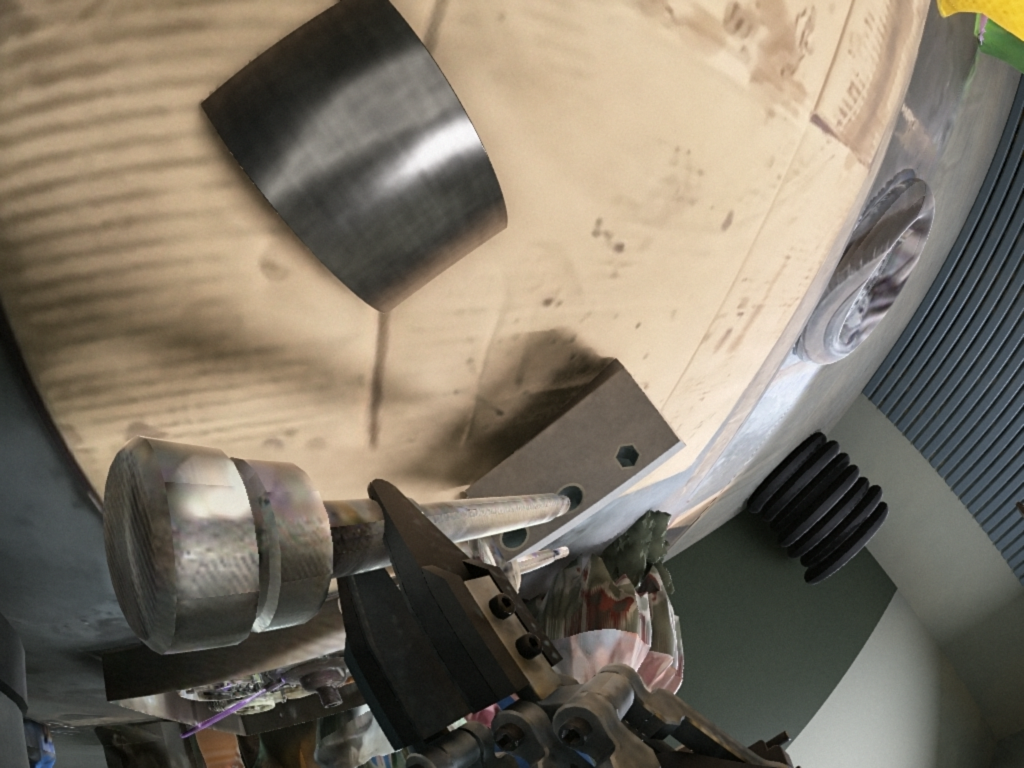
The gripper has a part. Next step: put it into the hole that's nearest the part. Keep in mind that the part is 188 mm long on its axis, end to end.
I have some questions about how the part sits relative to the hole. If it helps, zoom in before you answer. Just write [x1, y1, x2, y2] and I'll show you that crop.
[480, 450, 630, 600]
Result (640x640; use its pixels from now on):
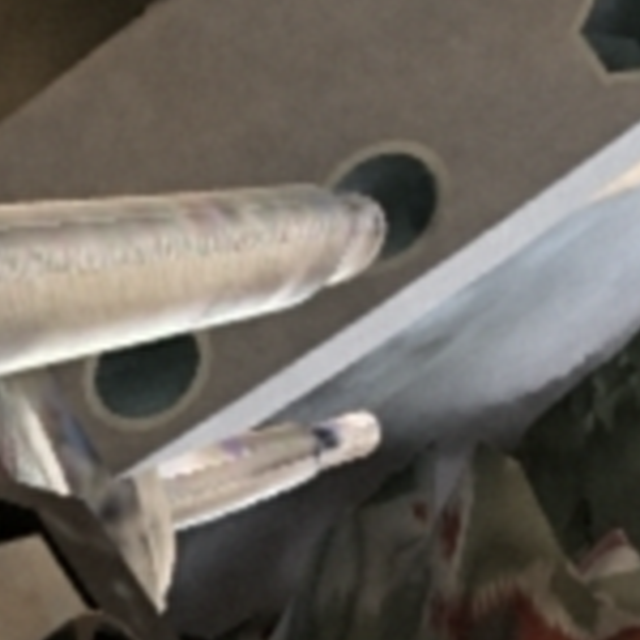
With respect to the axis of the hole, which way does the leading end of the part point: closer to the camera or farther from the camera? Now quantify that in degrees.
closer, 1°
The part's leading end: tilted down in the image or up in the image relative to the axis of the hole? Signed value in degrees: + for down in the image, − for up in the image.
0
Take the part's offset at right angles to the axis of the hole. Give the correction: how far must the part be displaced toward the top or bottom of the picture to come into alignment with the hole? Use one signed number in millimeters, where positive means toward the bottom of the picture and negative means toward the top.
-2.7 mm
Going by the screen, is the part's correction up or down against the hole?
The correction is up on the screen.
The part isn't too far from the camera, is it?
No, it isn't.
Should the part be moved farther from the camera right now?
Yes
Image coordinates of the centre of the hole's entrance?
(378, 208)
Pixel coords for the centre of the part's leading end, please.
(338, 238)
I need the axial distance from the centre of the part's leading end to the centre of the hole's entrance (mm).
26.2 mm
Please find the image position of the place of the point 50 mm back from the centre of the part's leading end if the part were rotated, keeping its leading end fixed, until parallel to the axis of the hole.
(149, 274)
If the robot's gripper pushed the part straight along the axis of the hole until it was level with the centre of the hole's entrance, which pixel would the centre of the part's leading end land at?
(409, 224)
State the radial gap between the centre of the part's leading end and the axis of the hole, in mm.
4.6 mm
